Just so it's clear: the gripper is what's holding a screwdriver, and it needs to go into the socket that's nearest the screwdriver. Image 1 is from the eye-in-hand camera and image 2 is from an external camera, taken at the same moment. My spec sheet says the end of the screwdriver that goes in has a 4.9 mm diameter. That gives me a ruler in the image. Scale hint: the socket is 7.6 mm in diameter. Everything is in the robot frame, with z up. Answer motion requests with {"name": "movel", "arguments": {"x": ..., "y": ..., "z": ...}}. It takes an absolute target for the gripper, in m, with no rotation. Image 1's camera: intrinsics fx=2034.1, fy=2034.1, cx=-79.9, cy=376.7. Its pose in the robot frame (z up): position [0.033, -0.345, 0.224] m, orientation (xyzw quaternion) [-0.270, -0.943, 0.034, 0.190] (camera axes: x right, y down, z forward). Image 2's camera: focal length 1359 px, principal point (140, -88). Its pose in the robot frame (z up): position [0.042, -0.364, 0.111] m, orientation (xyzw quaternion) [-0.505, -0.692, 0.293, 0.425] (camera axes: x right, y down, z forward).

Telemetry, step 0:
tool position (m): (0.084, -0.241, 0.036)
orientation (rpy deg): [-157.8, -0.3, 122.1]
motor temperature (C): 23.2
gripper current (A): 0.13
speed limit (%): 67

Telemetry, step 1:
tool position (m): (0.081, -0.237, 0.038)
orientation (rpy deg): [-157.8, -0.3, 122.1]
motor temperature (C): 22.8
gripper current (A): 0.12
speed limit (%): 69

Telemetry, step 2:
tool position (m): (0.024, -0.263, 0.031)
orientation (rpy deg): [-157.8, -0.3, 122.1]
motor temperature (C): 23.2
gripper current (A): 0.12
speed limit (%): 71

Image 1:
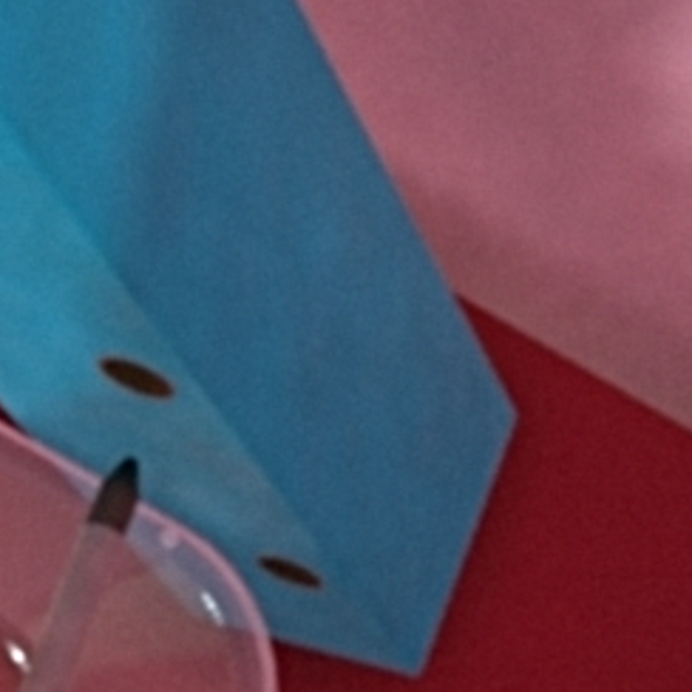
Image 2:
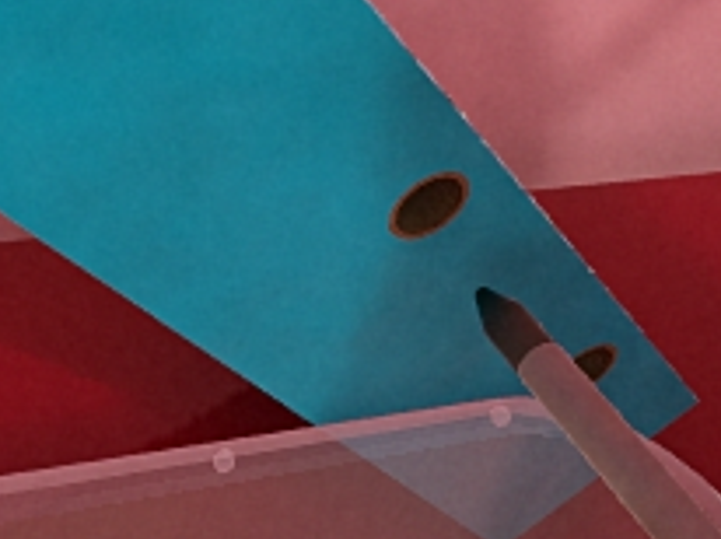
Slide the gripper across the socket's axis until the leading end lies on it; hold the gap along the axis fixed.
{"name": "movel", "arguments": {"x": 0.027, "y": -0.268, "z": 0.037}}
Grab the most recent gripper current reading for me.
0.12 A
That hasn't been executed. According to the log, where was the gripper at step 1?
(0.081, -0.237, 0.038)
